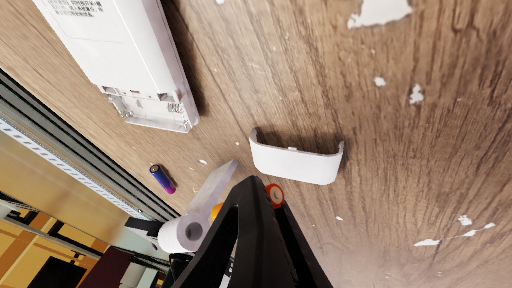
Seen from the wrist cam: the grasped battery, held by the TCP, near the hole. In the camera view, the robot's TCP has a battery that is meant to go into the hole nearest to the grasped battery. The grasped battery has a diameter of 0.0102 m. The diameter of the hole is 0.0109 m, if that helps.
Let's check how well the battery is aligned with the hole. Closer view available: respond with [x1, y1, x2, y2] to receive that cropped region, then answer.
[160, 180, 260, 280]
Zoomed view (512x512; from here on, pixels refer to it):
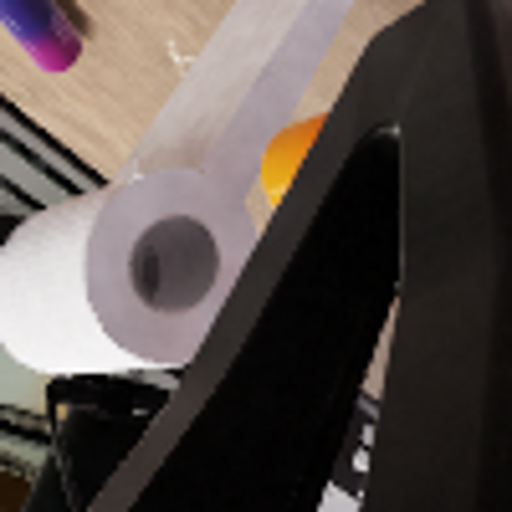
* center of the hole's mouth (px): [176, 263]
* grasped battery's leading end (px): [300, 175]
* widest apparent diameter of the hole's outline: 96 px
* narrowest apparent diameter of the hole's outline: 85 px
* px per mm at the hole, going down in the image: 8.6
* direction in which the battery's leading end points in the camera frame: [-0.65, 0.37, 0.66]
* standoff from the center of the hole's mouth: 32.4 mm
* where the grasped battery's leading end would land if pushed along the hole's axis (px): [177, 211]
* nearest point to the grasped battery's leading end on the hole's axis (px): [301, 236]
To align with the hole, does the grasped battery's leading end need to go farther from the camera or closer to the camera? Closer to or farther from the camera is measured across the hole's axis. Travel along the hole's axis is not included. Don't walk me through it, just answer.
closer
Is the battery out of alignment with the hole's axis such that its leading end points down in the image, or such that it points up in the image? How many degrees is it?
Unclear from this view: probably between 7° up and 28° down. A closer look or another angle would help.
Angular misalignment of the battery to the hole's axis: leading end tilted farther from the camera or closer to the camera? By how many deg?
Hard to tell from this view: somewhere between 13° closer and 22° farther. I'd look again from closer, or from another side.
